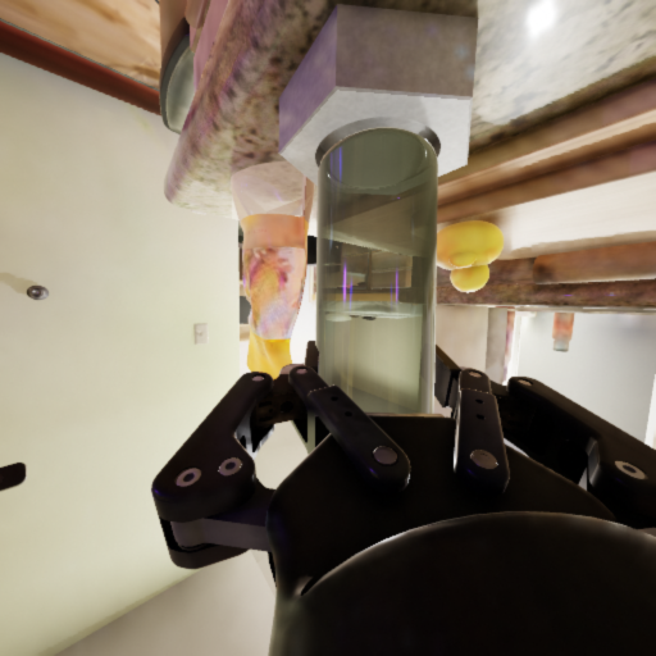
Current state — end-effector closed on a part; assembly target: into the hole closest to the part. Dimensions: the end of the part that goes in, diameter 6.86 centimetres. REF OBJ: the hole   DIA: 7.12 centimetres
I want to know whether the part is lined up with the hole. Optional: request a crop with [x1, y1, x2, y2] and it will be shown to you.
[140, 60, 540, 460]
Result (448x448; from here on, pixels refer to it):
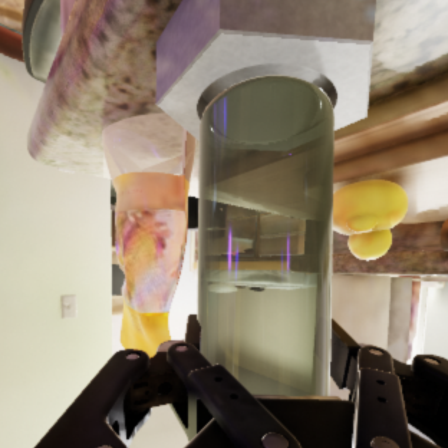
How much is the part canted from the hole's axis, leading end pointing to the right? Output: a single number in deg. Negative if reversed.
-1
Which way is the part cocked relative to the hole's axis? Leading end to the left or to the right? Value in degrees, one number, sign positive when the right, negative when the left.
-1
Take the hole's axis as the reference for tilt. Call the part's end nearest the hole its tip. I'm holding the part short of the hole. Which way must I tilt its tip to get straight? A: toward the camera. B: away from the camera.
A
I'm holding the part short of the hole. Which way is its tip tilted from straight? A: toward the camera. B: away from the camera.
B
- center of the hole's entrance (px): (264, 111)
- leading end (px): (264, 117)
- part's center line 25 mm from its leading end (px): (263, 164)
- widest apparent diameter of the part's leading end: 121 px
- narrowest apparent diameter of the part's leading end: 73 px
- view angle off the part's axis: 58°
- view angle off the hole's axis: 63°
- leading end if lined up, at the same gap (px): (263, 116)
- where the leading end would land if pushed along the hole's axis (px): (264, 111)
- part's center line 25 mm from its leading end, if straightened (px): (262, 166)
